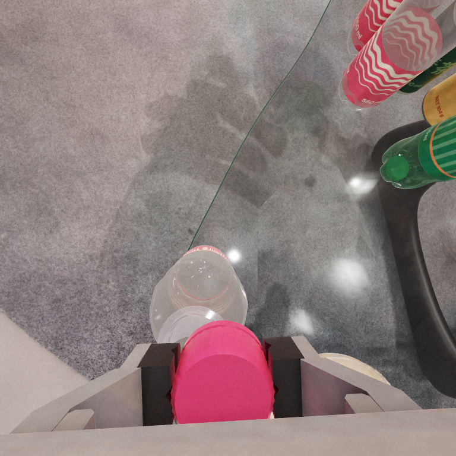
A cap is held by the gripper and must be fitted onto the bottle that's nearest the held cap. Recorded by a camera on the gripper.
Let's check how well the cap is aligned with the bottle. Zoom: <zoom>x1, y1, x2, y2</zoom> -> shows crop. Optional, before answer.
<zoom>80, 206, 330, 456</zoom>
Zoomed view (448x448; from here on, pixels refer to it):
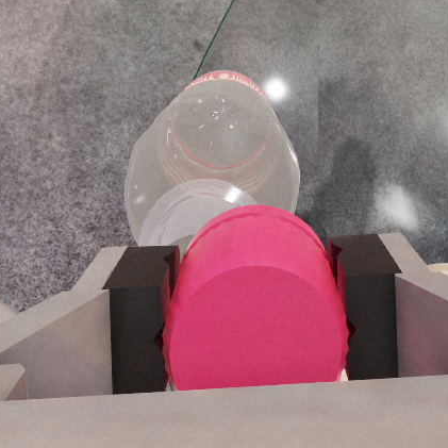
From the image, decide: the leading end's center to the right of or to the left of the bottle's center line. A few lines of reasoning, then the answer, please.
Leading end at [255, 281], bottle at [199, 284]
Gap along the axis ≈ 4.6 mm
Pushed straight on, it lands at [254, 269]
Its miss has a component of 54.4 px right
Scale that way ≈ 4.72 px/mm
Offset = 54.4 / 4.72 = 11.5 mm
Answer: right
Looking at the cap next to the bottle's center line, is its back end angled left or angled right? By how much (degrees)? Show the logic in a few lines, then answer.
Leading end at [255, 281]
10 mm back along its center line: [255, 313]
If it were straight, that would be at [258, 312]
The difference has a component of 2.6 px left
At about 5.57 px/mm, that's 2.6 / 5.57 = 0.5 mm
Its back end leans asin(0.5 / 10) = 3° that way, so its leading end points right
Answer: left, 3°
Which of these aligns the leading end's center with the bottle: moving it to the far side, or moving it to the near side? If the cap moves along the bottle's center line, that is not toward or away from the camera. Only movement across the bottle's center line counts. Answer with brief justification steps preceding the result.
Leading end at [255, 281], bottle at [199, 284]
Gap along the axis ≈ 4.6 mm
Pushed straight on, it lands at [254, 269]
Its miss has a component of 15.1 px to the near side
Scale that way ≈ 4.72 px/mm
Offset = 15.1 / 4.72 = 3.2 mm
Answer: far side
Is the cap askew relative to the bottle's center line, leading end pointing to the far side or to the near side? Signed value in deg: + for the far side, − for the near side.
0
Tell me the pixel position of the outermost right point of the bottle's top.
[259, 283]
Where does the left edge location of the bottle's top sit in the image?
[137, 285]
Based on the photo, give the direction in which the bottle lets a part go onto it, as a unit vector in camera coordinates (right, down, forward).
[-0.07, 0.01, 1.00]
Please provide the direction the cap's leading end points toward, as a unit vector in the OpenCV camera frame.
[-0.03, 0.00, 1.00]
